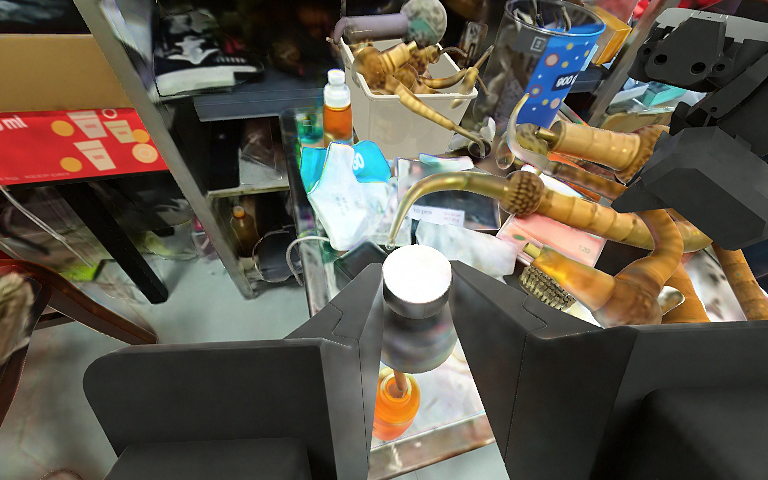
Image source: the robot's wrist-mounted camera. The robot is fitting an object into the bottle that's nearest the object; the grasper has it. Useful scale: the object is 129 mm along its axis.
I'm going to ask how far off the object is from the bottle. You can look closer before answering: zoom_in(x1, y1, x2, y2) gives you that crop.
zoom_in(370, 350, 470, 450)
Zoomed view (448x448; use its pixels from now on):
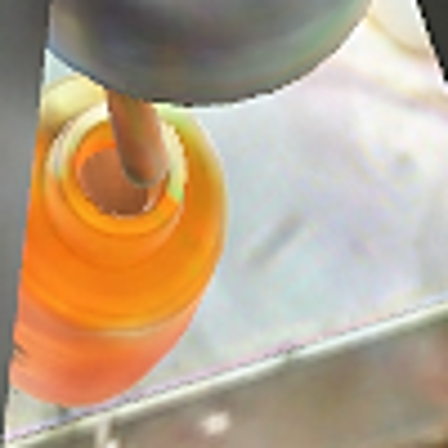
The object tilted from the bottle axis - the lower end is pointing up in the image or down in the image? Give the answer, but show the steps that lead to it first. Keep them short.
Lower end at (143, 163)
50 mm back along its center line: (155, 35)
If it were straight, that would be at (200, 52)
The difference has a component of 17.2 px up in the image
At about 9.12 px/mm, that's 17.2 / 9.12 = 1.9 mm
Its back end leans asin(1.9 / 50) = 2° that way, so its lower end points down in the image
Answer: Down
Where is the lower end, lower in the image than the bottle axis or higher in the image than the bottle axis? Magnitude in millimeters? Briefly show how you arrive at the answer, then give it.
Lower end at (143, 163), bottle at (122, 165)
Gap along the axis ≈ 30.7 mm
Pushed straight in, it lands at (118, 212)
Its miss has a component of 46.7 px down in the image
Scale that way ≈ 6.89 px/mm
Offset = 46.7 / 6.89 = 6.8 mm
Answer: Lower, 6.8 mm
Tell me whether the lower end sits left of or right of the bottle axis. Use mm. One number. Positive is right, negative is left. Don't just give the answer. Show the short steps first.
Lower end at (143, 163), bottle at (122, 165)
Gap along the axis ≈ 30.7 mm
Pushed straight in, it lands at (118, 212)
Its miss has a component of 4.6 px left
Scale that way ≈ 6.36 px/mm
Offset = 4.6 / 6.36 = 0.7 mm
Answer: -0.7
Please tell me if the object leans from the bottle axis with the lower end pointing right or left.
Right
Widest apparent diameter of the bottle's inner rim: 100 px
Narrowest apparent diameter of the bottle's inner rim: 90 px
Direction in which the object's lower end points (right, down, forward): [0.02, 0.63, 0.77]
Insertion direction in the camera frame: [-0.08, 0.60, 0.79]
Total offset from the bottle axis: 6.8 mm
